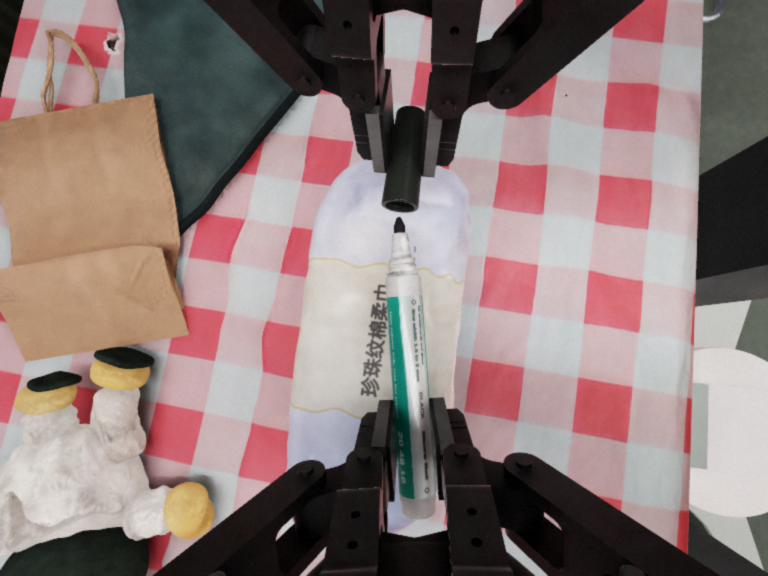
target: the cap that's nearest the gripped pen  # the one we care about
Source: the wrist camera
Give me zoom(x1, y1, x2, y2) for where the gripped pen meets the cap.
zoom(320, 190, 420, 290)
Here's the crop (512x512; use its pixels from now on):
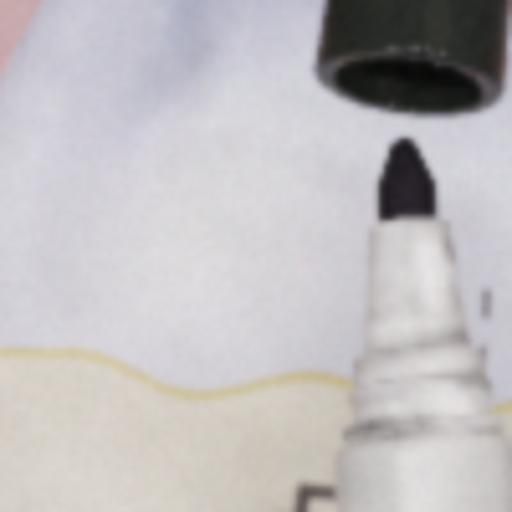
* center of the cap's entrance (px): (408, 85)
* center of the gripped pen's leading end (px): (403, 140)
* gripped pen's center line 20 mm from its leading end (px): (419, 367)
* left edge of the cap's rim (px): (334, 76)
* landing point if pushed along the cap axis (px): (407, 100)
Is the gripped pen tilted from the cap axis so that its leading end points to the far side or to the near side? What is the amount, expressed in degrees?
3 degrees to the near side
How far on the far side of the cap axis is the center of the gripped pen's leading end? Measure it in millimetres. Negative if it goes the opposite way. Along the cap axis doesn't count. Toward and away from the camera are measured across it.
4.0
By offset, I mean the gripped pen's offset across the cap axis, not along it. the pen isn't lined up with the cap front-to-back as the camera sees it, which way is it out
back, away from the camera
